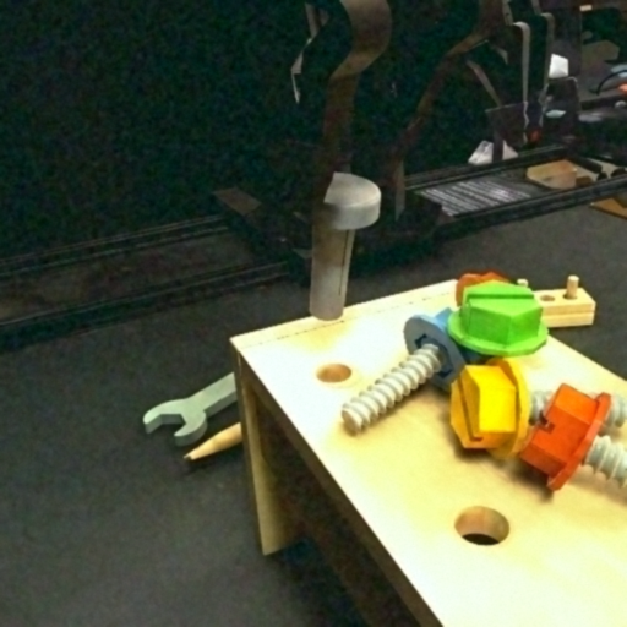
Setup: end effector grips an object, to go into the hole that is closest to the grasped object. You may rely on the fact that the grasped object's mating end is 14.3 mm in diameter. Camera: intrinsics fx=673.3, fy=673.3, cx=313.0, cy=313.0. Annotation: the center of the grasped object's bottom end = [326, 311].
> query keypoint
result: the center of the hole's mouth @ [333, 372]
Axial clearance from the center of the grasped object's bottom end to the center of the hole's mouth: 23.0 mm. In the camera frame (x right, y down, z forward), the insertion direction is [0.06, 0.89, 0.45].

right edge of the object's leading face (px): [343, 312]
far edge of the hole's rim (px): [332, 363]
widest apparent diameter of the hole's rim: 37 px
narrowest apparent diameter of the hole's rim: 20 px
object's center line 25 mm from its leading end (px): [331, 258]
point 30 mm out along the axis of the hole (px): [330, 308]
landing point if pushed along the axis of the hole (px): [328, 359]
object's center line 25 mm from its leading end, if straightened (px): [323, 255]
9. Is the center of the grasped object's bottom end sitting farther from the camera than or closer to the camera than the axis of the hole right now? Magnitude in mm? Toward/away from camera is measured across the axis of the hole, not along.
11 mm farther
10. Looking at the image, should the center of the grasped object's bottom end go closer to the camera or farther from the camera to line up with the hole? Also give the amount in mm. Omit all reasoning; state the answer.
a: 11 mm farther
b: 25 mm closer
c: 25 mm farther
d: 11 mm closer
d
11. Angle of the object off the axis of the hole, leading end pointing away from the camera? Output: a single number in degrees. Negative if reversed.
6
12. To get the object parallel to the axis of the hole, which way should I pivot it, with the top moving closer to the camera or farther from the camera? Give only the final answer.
farther
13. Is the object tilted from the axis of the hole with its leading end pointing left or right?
left
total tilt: 9°
